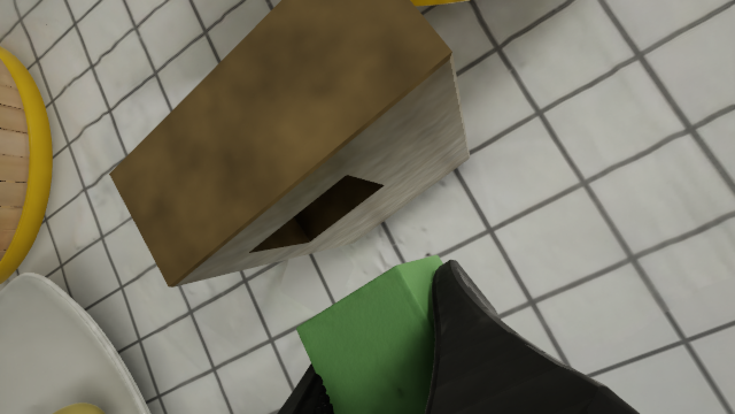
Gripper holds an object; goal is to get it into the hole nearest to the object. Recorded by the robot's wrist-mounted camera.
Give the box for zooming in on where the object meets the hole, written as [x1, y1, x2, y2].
[140, 44, 510, 414]
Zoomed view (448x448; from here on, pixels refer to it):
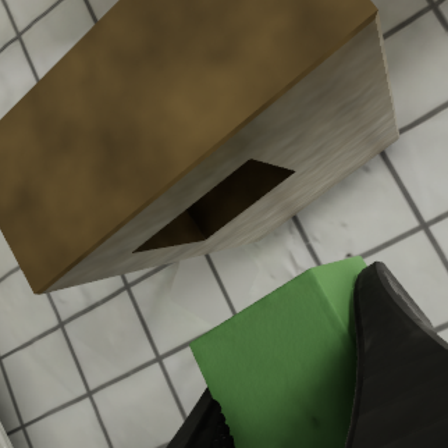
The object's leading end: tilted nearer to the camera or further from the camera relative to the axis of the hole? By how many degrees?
5 degrees further
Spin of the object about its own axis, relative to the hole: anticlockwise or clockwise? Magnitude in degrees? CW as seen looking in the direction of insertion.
6 degrees anticlockwise
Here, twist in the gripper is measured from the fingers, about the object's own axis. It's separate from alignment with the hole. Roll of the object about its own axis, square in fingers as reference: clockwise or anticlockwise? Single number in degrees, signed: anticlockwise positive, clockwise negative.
3
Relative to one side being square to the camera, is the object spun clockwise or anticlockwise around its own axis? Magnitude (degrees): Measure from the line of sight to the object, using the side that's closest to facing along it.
27 degrees anticlockwise
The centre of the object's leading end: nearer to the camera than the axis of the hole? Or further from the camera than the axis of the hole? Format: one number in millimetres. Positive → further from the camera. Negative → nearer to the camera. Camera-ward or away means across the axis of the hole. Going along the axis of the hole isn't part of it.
-0.4
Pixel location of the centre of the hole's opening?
x=223, y=207
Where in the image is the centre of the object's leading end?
x=282, y=294
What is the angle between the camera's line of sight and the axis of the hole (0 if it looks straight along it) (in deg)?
76
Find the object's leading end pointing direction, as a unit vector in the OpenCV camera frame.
[-0.47, -0.83, 0.28]
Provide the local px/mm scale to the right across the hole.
4.0
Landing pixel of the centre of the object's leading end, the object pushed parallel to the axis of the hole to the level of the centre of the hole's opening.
x=224, y=206
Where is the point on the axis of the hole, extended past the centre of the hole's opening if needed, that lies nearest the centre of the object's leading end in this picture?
x=281, y=295
